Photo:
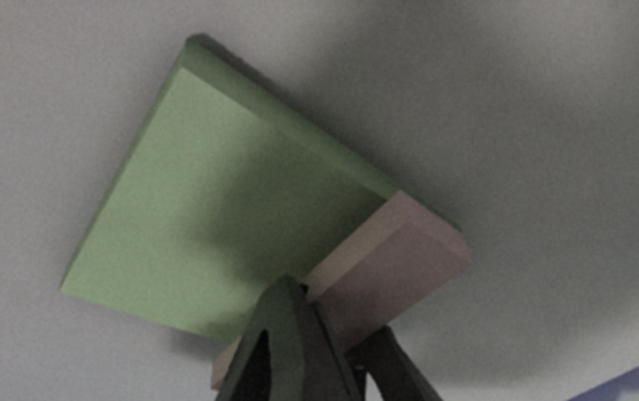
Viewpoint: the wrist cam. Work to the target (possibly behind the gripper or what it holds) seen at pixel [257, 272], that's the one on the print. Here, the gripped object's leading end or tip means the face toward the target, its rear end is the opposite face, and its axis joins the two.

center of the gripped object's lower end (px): (318, 307)
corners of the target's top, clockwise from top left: (180, 62), (470, 252), (290, 364), (56, 291)
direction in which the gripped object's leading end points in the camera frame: [-0.05, -0.80, 0.59]
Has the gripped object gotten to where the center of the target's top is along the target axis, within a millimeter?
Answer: no
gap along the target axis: 9.3 mm
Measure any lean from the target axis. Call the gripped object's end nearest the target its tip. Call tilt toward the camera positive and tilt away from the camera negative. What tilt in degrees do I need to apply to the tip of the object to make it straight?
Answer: +5.2°
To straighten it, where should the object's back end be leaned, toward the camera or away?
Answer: It should be leaned away from the camera.
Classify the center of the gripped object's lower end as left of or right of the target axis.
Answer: right
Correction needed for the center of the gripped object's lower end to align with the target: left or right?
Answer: left
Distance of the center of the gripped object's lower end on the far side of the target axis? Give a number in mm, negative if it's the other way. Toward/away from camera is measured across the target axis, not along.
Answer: 2.2
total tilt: 5.2°
